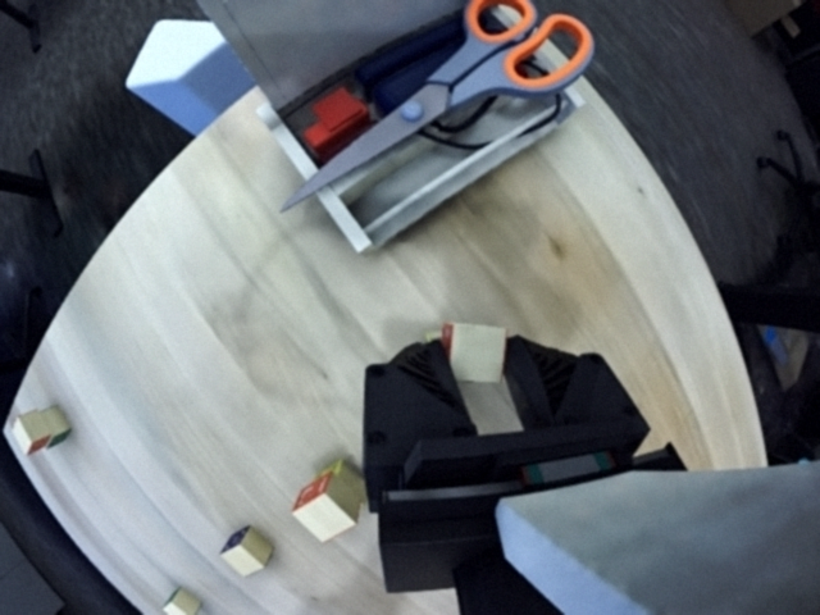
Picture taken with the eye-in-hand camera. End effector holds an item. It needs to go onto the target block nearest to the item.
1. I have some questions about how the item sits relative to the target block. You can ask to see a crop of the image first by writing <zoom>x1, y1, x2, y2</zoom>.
<zoom>390, 250, 530, 390</zoom>
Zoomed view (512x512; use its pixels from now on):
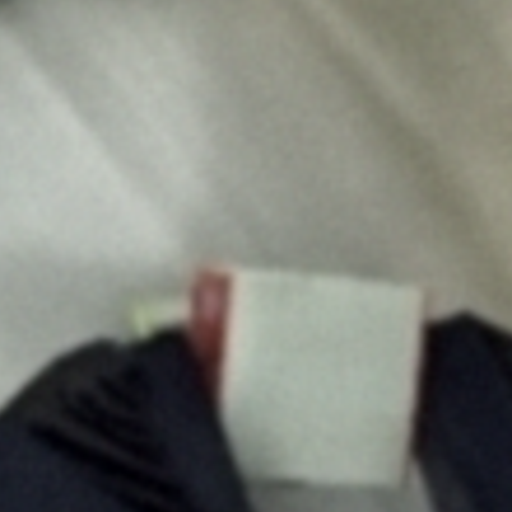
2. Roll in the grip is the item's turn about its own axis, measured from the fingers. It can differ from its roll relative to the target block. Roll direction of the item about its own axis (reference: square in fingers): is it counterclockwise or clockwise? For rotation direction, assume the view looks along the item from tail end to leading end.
Clockwise
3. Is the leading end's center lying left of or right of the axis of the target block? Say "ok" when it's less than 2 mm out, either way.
Right
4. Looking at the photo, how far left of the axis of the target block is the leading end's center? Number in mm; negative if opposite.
-5.9
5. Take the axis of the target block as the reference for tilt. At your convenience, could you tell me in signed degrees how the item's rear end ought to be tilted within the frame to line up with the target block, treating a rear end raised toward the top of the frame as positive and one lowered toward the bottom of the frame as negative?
-4°
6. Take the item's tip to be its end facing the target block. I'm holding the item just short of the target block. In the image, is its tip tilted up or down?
Down
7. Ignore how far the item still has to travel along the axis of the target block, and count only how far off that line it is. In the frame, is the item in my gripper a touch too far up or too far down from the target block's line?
up
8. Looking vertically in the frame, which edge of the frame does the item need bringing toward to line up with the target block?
The bottom edge
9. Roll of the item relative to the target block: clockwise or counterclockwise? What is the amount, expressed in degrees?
Clockwise, 6°
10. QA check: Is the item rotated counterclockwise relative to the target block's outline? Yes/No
No
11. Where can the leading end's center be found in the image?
(276, 361)
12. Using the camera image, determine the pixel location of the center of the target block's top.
(237, 404)
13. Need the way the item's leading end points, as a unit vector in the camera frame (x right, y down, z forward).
[-0.08, 0.01, 1.00]
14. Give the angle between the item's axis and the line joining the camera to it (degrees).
14°
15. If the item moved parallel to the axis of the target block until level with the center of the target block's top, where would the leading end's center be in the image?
(273, 358)
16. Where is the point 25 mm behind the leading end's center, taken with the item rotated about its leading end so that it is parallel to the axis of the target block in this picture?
(307, 391)
